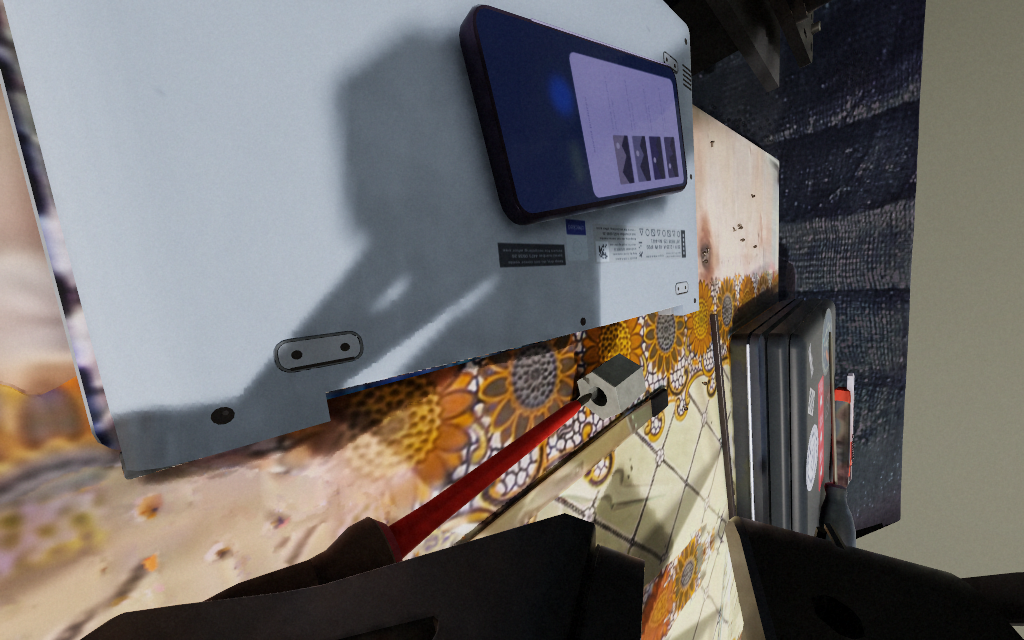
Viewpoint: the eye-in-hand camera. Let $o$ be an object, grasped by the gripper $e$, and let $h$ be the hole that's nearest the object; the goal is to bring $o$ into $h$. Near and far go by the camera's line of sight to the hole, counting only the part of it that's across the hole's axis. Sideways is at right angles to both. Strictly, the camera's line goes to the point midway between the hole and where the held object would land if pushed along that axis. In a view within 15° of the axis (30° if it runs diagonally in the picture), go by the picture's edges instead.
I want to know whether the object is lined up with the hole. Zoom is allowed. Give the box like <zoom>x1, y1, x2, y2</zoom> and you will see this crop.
<zoom>550, 340, 650, 440</zoom>
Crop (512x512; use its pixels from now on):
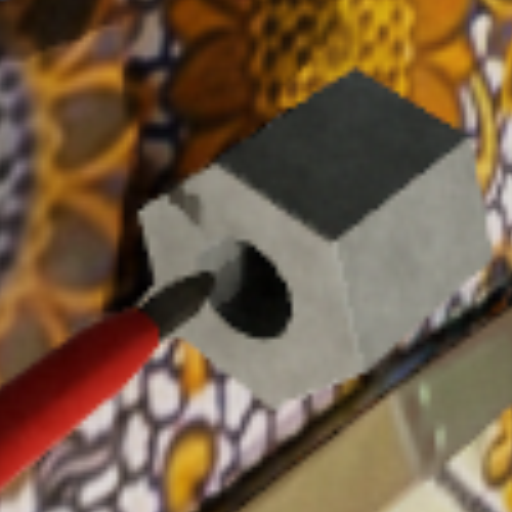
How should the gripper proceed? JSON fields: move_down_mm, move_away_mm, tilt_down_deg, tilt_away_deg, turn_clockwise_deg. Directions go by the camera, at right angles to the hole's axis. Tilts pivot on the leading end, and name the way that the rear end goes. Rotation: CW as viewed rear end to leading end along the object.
{"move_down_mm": 2.6, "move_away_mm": 2.4, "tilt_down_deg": 1, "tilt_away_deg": 10, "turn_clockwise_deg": 0}
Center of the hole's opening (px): (243, 287)
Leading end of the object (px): (213, 276)
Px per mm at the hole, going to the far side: 6.5
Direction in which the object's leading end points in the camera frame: [0.69, -0.19, 0.69]
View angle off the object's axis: 39 deg
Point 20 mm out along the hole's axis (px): (120, 381)
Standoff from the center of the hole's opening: 4.5 mm
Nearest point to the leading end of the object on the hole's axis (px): (217, 307)
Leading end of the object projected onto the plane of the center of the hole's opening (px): (239, 257)
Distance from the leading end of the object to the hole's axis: 3.6 mm
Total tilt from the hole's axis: 10 deg
